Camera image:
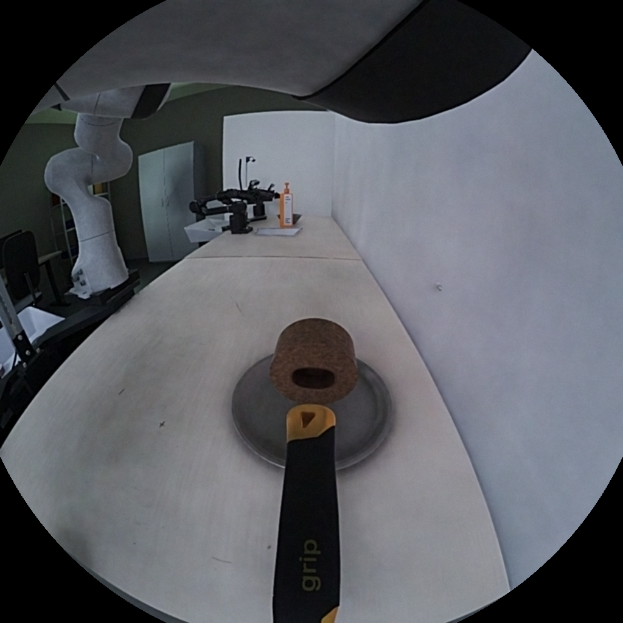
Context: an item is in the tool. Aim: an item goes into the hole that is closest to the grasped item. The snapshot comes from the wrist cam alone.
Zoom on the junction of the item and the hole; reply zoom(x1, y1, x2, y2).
zoom(190, 343, 470, 623)
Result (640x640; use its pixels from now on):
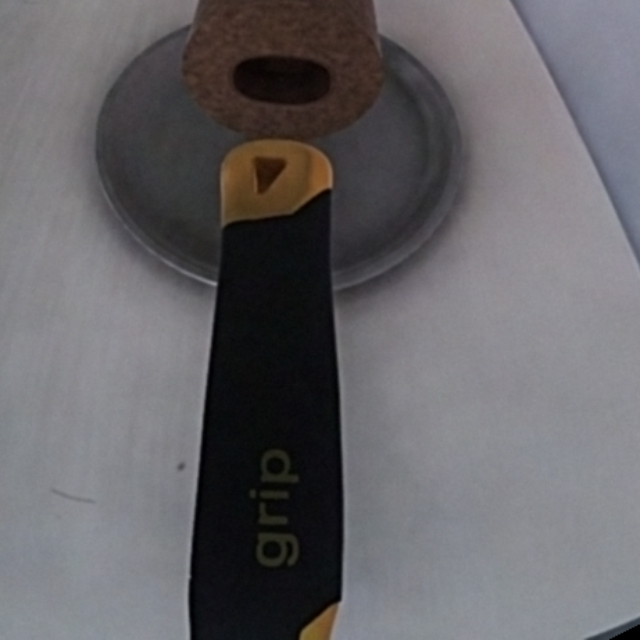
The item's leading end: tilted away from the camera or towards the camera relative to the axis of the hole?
Away
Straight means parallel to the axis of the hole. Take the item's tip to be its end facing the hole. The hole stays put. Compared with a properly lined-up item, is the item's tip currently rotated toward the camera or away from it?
The tip is rotated 6° away from the camera.
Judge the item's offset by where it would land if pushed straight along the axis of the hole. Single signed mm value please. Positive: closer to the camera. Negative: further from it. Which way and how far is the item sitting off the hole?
7.7
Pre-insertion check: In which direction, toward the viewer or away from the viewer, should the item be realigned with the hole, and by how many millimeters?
Away from the viewer, 7.7 mm
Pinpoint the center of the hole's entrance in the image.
(281, 81)
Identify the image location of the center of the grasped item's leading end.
(276, 156)
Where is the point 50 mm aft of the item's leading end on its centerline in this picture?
(272, 280)
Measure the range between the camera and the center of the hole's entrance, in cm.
22.6 cm
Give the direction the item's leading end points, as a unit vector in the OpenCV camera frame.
[0.03, -0.40, 0.92]
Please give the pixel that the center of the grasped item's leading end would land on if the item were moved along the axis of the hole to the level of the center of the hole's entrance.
(283, 68)
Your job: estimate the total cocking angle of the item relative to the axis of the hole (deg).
6°
